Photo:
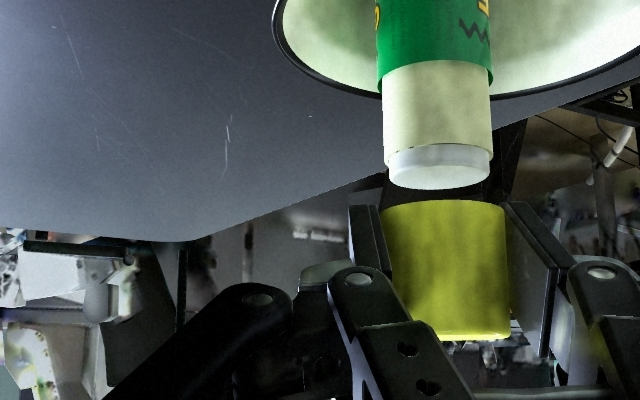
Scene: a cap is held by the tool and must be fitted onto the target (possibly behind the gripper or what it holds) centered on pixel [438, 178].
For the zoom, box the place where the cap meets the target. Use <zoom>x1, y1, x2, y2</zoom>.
<zoom>320, 110, 560, 350</zoom>
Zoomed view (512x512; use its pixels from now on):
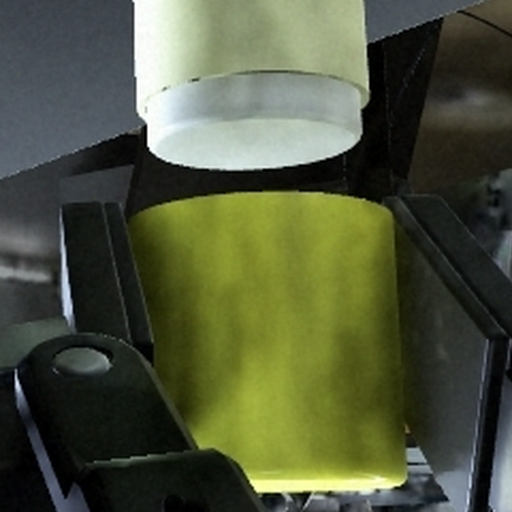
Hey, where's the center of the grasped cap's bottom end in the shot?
(257, 222)
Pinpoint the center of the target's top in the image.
(253, 146)
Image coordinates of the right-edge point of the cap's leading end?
(392, 217)
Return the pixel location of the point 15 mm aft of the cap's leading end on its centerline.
(262, 352)
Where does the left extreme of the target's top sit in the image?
(147, 151)
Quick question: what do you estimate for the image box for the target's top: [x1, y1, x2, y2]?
[149, 117, 362, 172]
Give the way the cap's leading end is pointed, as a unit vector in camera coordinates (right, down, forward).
[0.00, -0.97, 0.24]
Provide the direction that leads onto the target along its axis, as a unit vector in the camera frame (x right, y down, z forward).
[0.00, -0.97, 0.23]
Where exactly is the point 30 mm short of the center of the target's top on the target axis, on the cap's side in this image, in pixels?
(264, 404)
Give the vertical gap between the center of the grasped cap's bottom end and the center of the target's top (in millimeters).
9
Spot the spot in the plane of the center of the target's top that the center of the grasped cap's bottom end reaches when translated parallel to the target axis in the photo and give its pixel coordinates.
(253, 143)
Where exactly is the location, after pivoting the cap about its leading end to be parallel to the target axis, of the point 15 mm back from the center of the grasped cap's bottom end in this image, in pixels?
(262, 353)
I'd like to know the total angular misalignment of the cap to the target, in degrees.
0.8
